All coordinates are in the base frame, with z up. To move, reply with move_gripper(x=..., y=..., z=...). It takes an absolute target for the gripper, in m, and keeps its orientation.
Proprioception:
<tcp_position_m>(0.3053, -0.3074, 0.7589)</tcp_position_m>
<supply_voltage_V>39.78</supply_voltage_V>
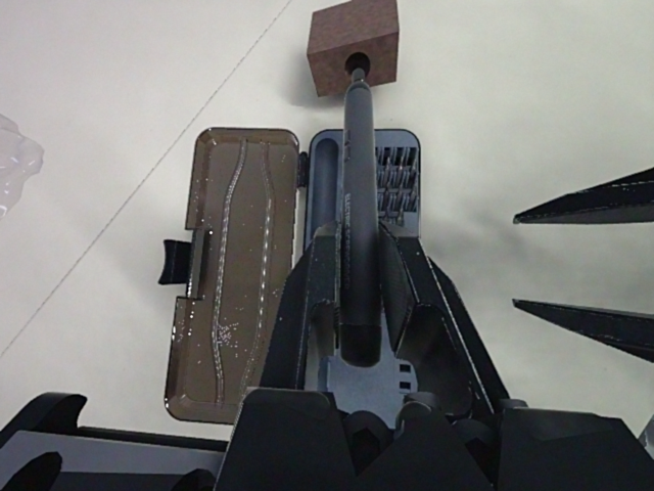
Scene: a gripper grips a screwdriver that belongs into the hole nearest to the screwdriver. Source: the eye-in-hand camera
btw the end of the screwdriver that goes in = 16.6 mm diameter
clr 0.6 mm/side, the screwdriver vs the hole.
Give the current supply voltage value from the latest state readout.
39.78 V
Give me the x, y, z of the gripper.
(0.3053, -0.3074, 0.7589)
